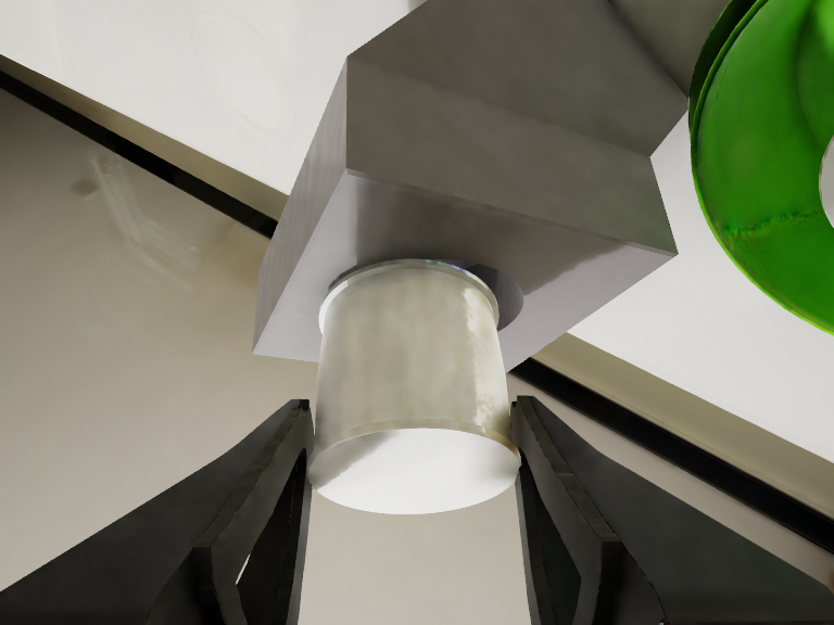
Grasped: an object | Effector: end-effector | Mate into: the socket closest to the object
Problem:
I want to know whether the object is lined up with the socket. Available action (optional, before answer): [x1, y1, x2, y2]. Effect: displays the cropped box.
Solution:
[200, 210, 580, 590]
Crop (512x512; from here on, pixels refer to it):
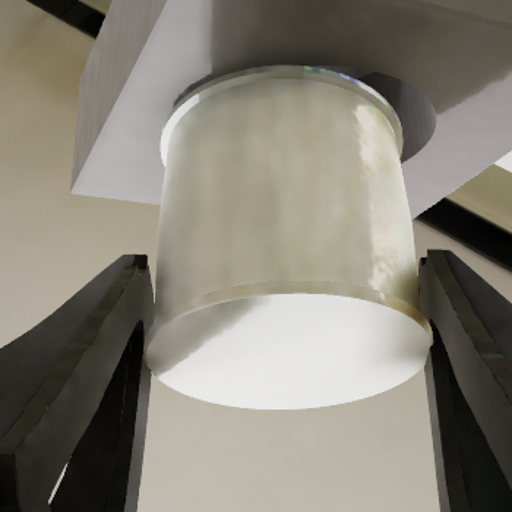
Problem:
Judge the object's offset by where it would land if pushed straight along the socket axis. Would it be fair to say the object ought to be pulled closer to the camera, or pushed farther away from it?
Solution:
pushed
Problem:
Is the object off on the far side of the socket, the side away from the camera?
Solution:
No
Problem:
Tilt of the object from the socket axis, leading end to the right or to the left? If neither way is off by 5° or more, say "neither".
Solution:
neither
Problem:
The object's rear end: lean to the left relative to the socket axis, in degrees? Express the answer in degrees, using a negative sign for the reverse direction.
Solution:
0
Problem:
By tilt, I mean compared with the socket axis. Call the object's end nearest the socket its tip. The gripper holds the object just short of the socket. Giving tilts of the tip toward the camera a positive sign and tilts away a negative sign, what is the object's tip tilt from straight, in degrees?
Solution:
-10°
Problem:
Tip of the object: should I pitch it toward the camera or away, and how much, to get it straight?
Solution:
Toward, 10°
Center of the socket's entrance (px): [309, 134]
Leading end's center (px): [281, 145]
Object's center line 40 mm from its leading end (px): [288, 328]
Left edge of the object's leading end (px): [162, 151]
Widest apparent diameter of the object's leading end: 240 px
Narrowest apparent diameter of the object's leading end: 147 px
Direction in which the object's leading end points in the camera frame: [-0.03, -0.79, 0.62]
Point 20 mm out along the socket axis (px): [315, 223]
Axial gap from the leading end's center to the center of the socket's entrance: 4.4 mm
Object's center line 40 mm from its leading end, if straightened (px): [291, 342]
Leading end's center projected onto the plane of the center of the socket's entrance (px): [281, 126]
